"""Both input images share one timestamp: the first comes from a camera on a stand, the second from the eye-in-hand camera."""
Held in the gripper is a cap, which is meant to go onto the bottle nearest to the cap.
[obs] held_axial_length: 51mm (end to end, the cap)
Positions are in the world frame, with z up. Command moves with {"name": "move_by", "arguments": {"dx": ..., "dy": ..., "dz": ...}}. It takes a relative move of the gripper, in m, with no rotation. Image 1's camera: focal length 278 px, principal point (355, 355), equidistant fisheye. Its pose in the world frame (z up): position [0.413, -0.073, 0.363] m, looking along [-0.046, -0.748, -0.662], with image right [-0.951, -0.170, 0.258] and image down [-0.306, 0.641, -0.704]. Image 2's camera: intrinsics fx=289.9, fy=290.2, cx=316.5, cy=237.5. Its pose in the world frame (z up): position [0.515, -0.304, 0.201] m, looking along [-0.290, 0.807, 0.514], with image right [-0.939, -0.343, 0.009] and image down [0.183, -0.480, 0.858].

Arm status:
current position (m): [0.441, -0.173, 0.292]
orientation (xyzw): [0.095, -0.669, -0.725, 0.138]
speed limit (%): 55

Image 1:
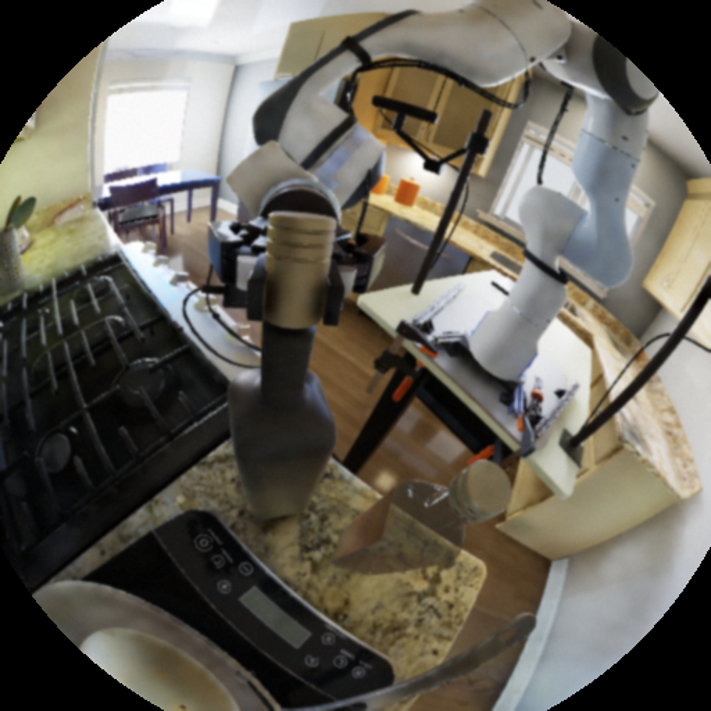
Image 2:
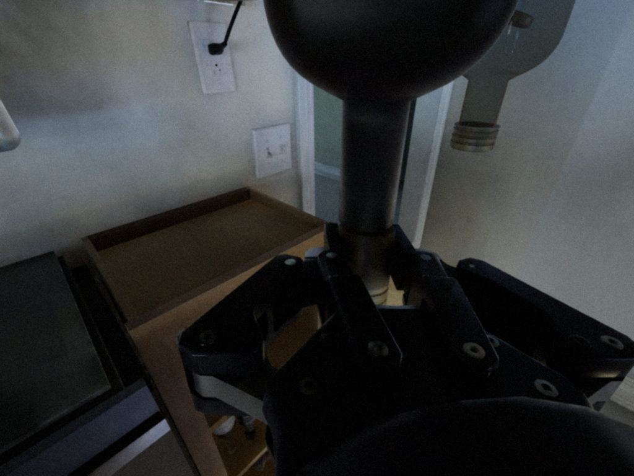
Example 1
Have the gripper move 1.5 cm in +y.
{"name": "move_by", "arguments": {"dx": 0.000, "dy": 0.015, "dz": 0.000}}
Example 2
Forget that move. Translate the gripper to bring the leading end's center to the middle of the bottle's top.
{"name": "move_by", "arguments": {"dx": 0.001, "dy": 0.001, "dz": -0.005}}
